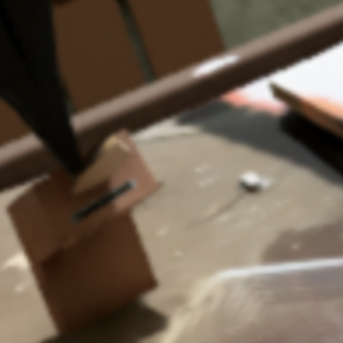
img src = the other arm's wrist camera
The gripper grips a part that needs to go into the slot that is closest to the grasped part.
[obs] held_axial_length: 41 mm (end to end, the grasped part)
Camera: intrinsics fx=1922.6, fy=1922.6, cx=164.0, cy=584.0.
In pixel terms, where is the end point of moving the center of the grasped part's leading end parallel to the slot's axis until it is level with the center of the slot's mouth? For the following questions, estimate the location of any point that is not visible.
(92, 184)

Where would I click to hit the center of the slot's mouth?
(102, 201)

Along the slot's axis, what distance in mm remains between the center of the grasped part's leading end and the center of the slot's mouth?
Can't tell exactly at this size: probably 0 to 62 mm. A closer look would help.

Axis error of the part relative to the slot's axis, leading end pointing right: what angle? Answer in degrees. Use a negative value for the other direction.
4

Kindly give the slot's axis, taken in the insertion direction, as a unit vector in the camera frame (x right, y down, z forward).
[-0.30, 0.00, 0.96]

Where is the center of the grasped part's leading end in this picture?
(94, 183)

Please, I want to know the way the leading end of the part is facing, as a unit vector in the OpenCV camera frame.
[-0.22, 0.18, 0.96]

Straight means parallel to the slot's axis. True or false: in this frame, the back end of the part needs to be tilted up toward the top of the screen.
False

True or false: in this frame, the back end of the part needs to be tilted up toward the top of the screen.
False

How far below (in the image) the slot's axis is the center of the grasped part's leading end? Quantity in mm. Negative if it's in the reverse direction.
-5.7

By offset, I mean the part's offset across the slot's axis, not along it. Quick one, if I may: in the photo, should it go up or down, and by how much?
Down, 5.7 mm
